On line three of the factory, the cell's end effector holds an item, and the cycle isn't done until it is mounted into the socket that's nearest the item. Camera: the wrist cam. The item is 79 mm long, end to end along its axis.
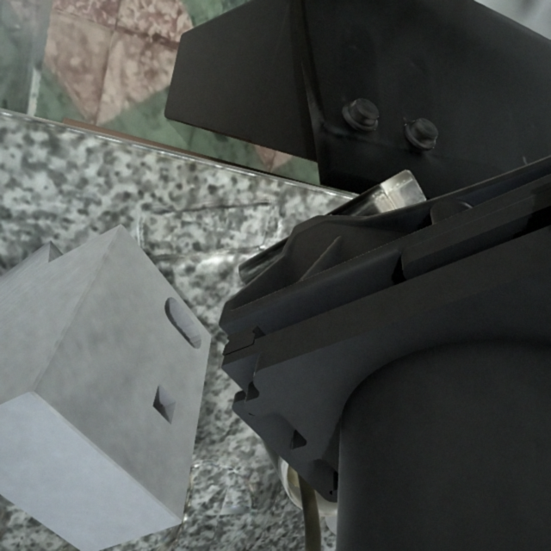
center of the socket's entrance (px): (183, 323)
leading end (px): (252, 288)
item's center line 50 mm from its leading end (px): (355, 230)
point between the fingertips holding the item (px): (323, 244)
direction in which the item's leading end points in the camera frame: [-0.84, 0.47, 0.27]
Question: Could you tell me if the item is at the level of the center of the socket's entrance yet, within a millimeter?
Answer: no
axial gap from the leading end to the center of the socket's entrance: 34.9 mm
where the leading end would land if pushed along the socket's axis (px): (184, 318)
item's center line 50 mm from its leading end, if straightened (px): (359, 239)
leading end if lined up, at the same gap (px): (252, 292)
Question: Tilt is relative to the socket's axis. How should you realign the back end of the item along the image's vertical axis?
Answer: Tilt it down
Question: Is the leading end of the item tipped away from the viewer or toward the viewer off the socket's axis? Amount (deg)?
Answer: 0°
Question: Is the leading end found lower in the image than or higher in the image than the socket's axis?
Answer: higher
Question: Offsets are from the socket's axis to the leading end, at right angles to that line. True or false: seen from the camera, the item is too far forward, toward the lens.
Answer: False
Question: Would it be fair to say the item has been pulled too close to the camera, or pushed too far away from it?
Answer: pushed
